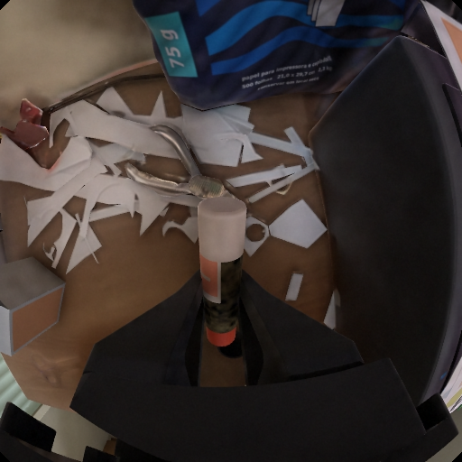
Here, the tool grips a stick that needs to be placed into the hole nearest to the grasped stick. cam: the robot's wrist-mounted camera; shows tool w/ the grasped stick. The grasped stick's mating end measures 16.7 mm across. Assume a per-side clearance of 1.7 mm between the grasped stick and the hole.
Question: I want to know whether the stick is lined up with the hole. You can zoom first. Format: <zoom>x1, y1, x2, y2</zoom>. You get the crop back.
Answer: <zoom>130, 230, 300, 400</zoom>
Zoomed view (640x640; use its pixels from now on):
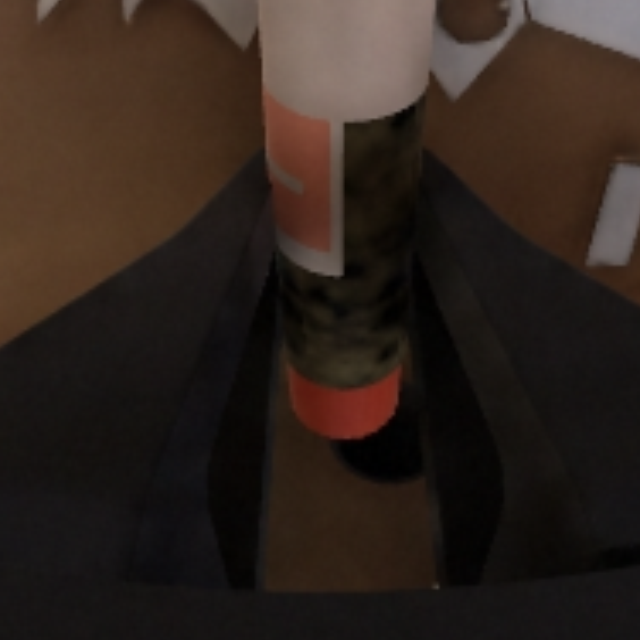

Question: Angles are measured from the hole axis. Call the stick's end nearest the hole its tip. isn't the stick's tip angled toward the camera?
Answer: yes

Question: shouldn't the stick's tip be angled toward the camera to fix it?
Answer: no

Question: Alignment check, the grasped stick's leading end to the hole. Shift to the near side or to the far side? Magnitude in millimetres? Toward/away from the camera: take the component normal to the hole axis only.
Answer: far side, 6.0 mm

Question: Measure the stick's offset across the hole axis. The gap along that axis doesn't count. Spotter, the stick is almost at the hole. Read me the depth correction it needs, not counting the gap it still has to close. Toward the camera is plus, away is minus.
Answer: -6.0 mm

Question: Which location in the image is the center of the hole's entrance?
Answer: (389, 430)

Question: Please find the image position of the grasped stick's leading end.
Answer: (344, 397)

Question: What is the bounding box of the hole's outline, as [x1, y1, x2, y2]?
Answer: [333, 384, 445, 479]

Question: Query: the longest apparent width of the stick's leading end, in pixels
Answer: 107 px

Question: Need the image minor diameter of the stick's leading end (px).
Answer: 85 px

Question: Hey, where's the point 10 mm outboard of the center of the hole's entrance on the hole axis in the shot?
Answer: (392, 404)

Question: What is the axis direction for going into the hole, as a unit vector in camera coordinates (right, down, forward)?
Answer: [-0.03, 0.84, 0.54]

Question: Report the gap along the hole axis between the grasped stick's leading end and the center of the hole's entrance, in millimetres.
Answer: 21.8 mm

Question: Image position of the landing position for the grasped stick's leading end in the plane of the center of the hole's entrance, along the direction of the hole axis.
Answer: (344, 456)
